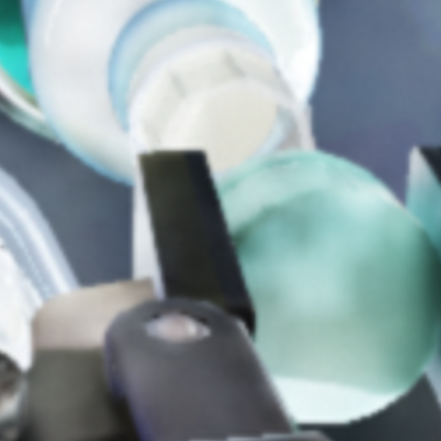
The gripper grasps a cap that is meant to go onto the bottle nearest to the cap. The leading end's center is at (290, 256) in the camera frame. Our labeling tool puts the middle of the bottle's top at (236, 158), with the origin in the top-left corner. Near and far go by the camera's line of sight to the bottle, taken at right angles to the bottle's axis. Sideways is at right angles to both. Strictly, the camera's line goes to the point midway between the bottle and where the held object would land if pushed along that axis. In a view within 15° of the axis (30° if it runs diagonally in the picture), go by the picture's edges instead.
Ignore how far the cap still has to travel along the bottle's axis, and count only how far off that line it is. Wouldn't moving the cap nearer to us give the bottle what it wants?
Yes

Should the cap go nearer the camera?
Yes

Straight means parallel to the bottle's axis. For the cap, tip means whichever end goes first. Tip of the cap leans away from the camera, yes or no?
Yes

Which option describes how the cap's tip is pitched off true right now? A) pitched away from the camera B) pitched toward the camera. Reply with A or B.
A

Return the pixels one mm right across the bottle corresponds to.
8.1

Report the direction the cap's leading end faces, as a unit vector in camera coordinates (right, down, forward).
[-0.02, -0.24, 0.97]

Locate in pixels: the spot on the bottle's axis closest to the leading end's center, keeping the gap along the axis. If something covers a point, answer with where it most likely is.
(264, 206)

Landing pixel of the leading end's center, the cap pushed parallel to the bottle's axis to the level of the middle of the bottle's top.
(260, 204)
